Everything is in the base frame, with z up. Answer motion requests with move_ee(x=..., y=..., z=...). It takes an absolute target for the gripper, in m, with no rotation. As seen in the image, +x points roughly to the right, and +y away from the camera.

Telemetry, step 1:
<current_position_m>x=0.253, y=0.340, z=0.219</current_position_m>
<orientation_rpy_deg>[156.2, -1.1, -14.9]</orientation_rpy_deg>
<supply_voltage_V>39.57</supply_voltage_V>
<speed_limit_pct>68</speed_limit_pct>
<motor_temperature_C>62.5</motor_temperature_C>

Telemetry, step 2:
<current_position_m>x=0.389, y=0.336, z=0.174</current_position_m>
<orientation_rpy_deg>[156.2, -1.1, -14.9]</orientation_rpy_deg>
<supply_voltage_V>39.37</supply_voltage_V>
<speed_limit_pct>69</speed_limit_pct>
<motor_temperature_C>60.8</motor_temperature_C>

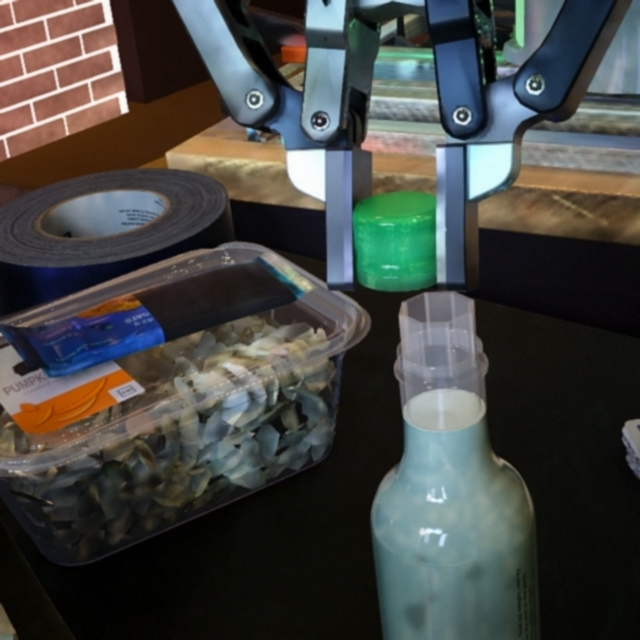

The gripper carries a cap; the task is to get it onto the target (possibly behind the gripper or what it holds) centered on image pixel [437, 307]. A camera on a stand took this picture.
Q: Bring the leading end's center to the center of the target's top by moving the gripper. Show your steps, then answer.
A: Now at x=0.389, y=0.336, z=0.174
Move by x=0.008, y=-0.006, z=-0.008
x: 0.389 + 0.008 = 0.397
y: 0.336 - 0.006 = 0.330
z: 0.174 - 0.008 = 0.166
Answer: move_ee(x=0.397, y=0.330, z=0.166)
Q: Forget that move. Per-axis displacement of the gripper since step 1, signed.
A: x=0.136, y=-0.004, z=-0.045
